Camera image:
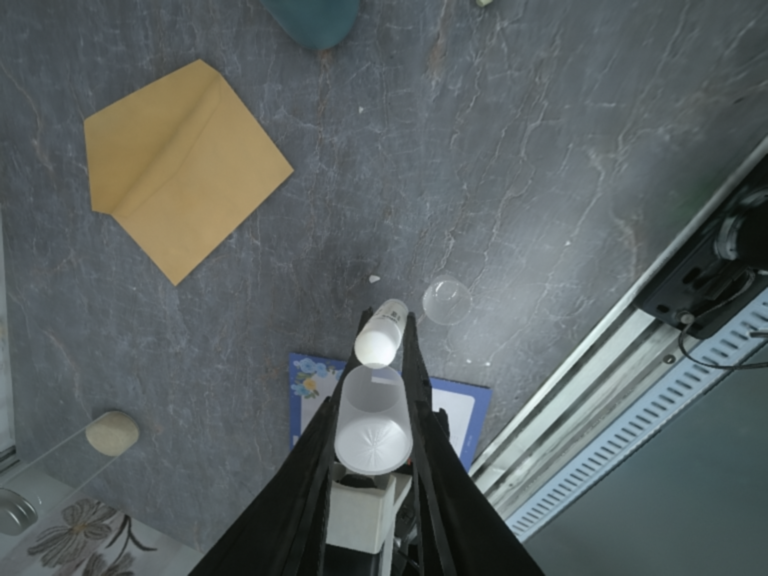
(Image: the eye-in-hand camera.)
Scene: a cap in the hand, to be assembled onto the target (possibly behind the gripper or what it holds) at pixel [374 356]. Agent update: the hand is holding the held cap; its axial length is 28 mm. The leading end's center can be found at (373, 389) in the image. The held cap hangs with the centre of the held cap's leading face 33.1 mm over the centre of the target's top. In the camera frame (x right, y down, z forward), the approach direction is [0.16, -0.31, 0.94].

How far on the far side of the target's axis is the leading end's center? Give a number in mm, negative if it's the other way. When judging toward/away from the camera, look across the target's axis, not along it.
-7.2
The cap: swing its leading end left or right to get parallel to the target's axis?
Right
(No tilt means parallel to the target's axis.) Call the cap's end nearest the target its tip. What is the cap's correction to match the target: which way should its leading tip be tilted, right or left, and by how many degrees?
Right, 11 degrees
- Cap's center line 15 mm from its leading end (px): (373, 417)
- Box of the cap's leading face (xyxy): [342, 362, 404, 413]
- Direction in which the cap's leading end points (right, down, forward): [-0.04, -0.32, 0.95]
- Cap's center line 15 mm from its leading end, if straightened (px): (365, 416)
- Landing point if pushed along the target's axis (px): (385, 347)
